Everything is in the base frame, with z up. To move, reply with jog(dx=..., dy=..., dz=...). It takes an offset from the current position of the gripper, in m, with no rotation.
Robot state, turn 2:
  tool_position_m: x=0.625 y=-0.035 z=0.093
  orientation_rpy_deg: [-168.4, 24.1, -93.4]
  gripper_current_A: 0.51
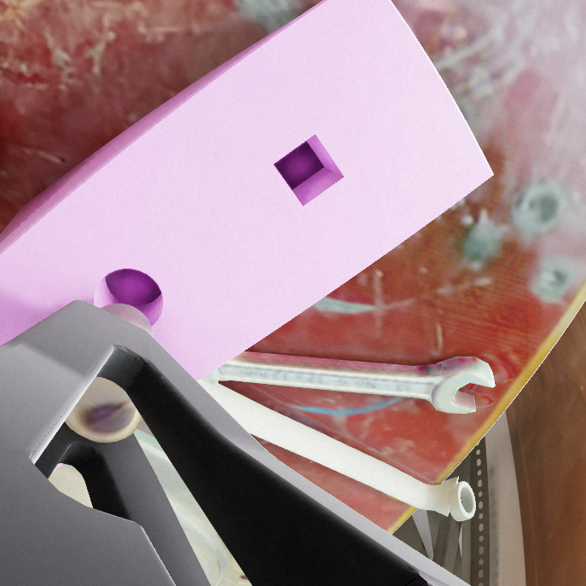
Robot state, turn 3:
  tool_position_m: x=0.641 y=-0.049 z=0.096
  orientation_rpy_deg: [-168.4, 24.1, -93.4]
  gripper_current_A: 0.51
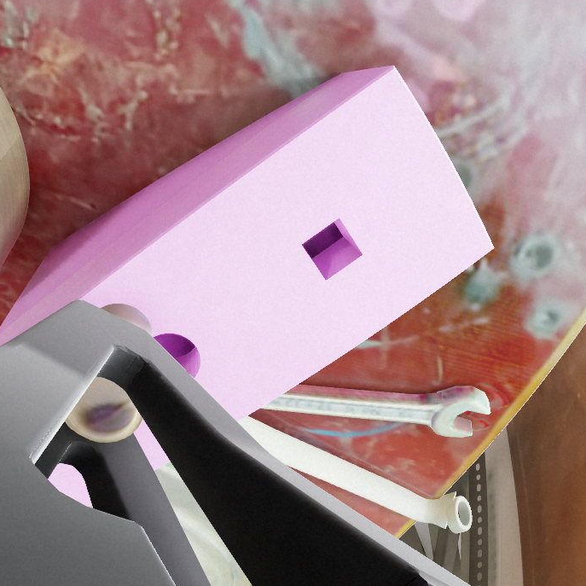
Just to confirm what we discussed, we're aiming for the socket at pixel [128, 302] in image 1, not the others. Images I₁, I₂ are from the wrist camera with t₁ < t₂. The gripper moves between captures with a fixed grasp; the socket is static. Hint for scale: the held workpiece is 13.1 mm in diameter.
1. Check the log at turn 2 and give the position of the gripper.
x=0.625 y=-0.035 z=0.093
